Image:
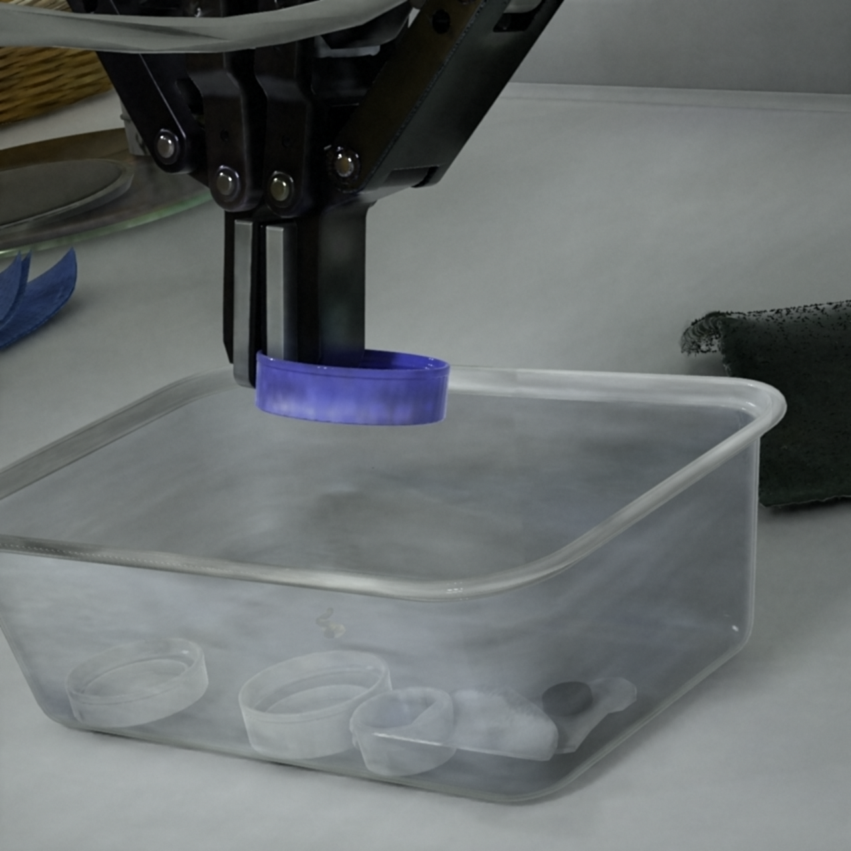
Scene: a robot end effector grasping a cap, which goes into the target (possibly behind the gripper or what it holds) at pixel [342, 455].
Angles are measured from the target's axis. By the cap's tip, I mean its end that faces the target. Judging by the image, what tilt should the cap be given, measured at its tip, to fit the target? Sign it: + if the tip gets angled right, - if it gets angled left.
15°
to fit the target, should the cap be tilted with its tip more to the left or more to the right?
right
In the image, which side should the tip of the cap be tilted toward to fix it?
Right
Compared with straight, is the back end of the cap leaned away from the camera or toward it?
Away from the camera
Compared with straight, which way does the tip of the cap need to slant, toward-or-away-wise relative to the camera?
Away from the camera
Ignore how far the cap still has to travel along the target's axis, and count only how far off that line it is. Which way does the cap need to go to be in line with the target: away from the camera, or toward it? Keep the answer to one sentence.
It needs to go away from the camera.
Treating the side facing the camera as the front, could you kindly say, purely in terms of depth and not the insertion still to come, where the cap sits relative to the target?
In front of it
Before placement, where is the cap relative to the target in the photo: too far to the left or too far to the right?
It's too far to the right.
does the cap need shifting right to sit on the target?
no
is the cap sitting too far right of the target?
yes
